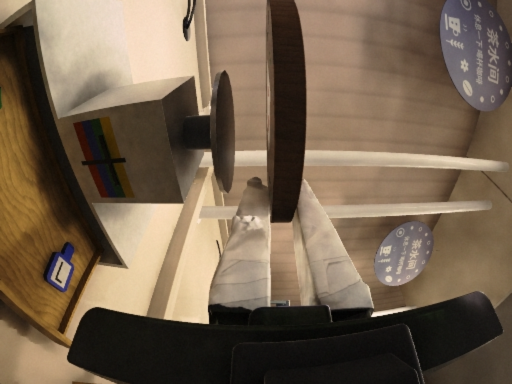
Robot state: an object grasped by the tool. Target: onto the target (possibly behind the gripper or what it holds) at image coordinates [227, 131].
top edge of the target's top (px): x=226, y=70
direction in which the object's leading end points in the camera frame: [-1.00, 0.01, 0.02]
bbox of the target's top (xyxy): [216, 69, 235, 193]
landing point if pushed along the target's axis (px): x=226, y=109
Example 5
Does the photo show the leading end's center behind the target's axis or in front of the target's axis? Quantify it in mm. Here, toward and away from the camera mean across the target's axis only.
Unclear from this view: somewhere between 7 mm in front and 10 mm behind. I'd look again from closer, or from another side.
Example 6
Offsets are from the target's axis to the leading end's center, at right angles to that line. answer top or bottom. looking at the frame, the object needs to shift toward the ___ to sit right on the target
bottom
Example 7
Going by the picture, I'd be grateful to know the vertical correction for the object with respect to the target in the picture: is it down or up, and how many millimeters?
Down, 14 mm
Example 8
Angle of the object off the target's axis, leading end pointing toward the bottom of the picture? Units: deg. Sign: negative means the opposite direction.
0
